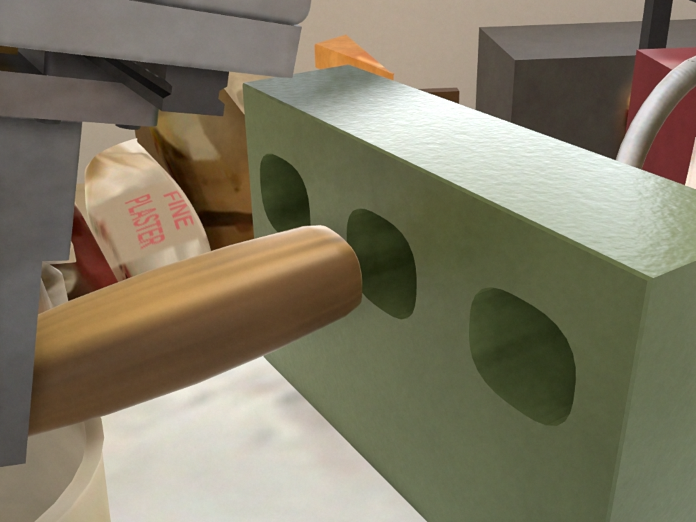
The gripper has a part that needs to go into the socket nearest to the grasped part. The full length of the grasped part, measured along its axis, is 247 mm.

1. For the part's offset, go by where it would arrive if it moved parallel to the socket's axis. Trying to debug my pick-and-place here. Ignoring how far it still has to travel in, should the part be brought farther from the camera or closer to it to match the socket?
Farther
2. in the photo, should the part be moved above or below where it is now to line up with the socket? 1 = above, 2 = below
2
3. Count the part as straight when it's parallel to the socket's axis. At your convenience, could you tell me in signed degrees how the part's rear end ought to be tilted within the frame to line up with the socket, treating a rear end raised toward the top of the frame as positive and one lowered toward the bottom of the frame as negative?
+3°
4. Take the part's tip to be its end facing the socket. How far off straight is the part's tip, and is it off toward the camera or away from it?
4°, toward the camera
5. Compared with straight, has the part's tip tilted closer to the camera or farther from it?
Closer to the camera.
